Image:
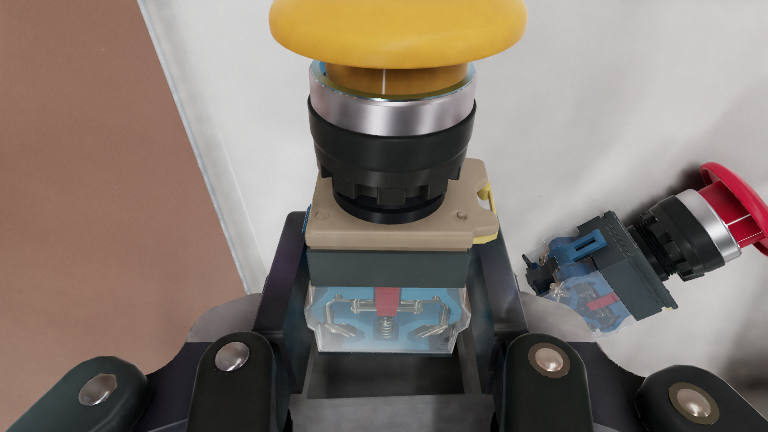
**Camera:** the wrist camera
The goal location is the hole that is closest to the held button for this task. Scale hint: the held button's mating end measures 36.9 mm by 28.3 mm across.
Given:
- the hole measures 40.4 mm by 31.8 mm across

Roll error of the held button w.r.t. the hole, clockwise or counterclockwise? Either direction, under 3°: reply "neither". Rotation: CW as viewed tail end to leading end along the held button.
neither
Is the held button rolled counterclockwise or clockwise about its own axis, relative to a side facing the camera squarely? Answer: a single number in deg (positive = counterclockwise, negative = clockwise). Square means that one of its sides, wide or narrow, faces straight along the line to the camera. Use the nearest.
1
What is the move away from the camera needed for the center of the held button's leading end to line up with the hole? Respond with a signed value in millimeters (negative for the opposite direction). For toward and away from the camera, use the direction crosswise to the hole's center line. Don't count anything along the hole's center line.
-3.2
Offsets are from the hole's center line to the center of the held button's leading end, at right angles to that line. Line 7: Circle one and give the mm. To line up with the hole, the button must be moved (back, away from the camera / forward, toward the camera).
Forward, toward the camera, 3.2 mm
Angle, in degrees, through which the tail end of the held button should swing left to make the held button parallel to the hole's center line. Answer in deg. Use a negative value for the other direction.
6
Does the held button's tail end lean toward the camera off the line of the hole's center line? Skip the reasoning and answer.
yes
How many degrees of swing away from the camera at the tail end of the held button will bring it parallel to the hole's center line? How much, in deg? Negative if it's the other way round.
9
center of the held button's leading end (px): [385, 311]
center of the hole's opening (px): [389, 344]
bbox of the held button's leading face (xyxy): [319, 271, 451, 359]
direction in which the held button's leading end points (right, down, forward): [-0.02, 0.76, 0.64]
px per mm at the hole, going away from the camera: 2.9
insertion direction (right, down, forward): [0.09, 0.84, 0.53]
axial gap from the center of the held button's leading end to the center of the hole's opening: 9.3 mm
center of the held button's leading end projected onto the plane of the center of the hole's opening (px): [388, 335]
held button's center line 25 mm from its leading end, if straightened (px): [375, 235]
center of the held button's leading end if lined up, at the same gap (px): [385, 320]
